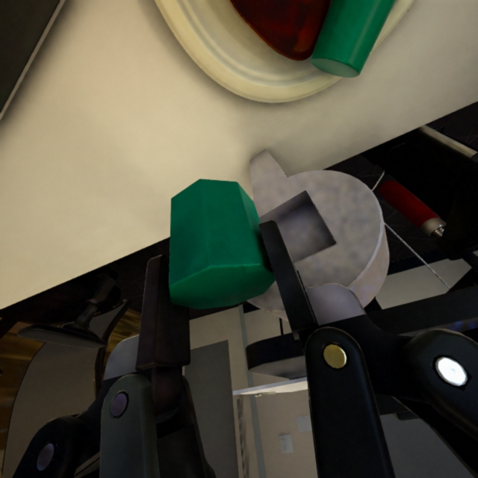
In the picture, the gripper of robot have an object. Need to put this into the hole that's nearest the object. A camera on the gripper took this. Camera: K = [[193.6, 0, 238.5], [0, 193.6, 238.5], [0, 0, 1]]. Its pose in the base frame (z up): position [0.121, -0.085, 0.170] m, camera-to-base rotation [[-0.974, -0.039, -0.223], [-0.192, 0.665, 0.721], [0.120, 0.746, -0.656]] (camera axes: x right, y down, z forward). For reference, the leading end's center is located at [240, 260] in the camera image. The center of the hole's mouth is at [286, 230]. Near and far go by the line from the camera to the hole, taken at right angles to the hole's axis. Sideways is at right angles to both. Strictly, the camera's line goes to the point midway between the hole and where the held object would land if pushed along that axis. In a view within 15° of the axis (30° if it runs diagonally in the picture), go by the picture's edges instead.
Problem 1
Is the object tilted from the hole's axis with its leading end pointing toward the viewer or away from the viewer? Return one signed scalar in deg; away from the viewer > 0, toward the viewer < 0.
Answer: 8
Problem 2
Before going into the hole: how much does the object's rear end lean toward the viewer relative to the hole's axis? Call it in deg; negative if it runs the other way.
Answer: 8
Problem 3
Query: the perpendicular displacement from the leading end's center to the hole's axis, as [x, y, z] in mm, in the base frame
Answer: [-15.5, -16.8, -18.2]
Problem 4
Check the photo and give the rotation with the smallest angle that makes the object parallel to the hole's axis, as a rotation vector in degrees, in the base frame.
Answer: [5, 5, 4]
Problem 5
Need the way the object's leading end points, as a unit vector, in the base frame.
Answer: [-0.68, 0.72, -0.12]
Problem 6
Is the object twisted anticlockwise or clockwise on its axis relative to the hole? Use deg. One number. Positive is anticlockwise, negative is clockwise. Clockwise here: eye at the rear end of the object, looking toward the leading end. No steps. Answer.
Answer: 0
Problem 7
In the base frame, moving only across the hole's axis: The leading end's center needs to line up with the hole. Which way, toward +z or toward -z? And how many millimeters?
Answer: -z, 18 mm
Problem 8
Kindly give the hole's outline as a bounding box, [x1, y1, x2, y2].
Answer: [251, 189, 337, 276]
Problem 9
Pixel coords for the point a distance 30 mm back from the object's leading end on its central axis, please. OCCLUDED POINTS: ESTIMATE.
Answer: [200, 234]
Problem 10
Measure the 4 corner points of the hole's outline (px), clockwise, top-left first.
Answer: [251, 222], [305, 189], [337, 243], [263, 276]
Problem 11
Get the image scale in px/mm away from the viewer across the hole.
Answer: 1.3
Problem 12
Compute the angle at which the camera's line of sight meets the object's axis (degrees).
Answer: 37°
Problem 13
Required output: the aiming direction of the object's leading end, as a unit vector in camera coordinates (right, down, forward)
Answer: [0.51, 0.42, 0.75]
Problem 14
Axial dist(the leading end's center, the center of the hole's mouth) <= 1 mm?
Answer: no
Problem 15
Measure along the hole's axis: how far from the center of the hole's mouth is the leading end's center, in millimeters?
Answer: 18 mm
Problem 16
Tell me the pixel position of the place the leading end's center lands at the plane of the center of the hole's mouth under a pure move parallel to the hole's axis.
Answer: [258, 273]
